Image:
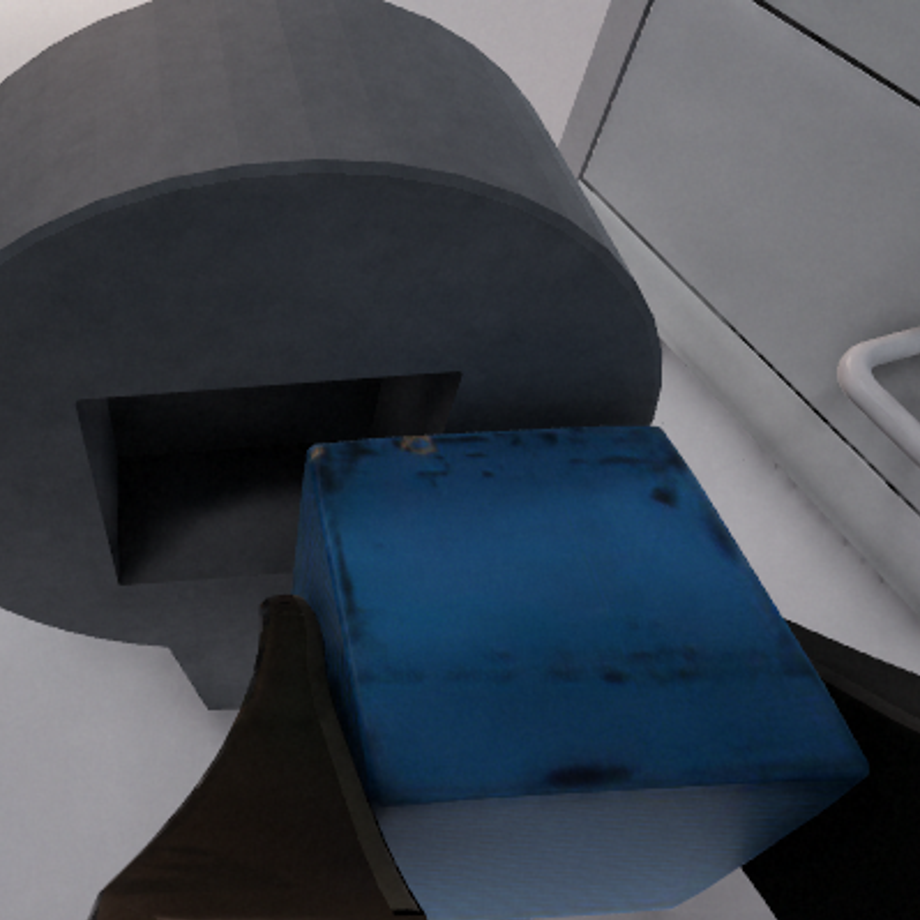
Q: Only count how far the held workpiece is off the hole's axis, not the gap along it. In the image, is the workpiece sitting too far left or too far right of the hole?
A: Right
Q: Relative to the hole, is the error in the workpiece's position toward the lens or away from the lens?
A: Away from the lens
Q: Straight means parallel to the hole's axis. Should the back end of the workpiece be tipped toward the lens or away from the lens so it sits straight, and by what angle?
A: Away from the lens, 6°
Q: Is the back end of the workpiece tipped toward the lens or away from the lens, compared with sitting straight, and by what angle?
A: Toward the lens, 6°
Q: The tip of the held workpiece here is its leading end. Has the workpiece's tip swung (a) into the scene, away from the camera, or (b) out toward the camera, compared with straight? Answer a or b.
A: a
